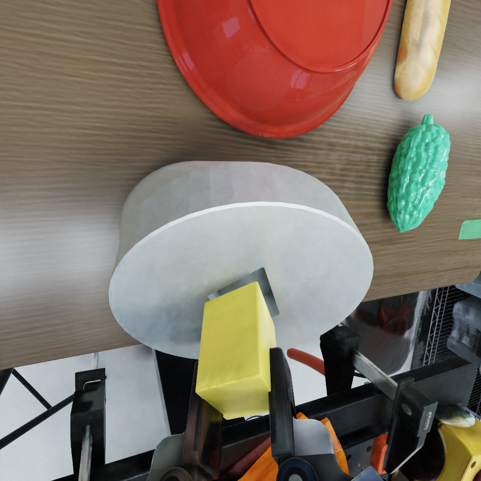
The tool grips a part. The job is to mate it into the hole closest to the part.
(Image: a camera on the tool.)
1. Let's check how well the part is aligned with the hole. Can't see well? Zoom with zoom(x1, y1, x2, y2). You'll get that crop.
zoom(120, 230, 310, 420)
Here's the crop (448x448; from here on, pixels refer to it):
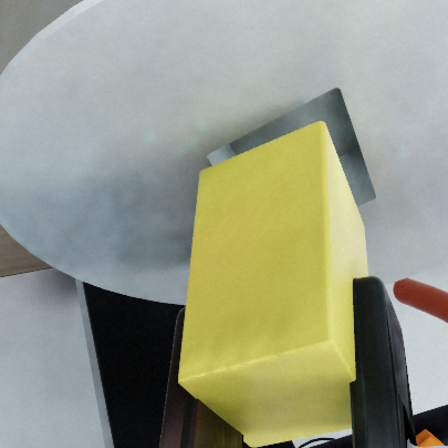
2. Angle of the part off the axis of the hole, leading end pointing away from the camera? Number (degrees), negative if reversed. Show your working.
If it were straight, the part would be seen about 59° from end-on
It's seen about 59° from end-on
Its rear end leans 59 - 59 = 0°
So: 0
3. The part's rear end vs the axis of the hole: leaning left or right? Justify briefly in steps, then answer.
Leading end at (286, 199)
30 mm back along its center line: (287, 354)
If it were straight, that would be at (307, 352)
The difference has a component of 19.7 px left
At about 5.82 px/mm, that's 19.7 / 5.82 = 3.4 mm
Its rear end leans asin(3.4 / 30) = 7° that way, so its leading end points right
So: left
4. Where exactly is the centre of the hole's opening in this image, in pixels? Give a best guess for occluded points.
(296, 177)
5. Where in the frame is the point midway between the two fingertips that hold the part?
(292, 318)
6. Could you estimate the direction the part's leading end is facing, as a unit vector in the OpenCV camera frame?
[-0.01, -0.71, 0.71]
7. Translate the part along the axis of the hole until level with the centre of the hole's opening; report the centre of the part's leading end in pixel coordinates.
(283, 180)
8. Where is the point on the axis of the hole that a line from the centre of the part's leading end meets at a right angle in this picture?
(299, 197)
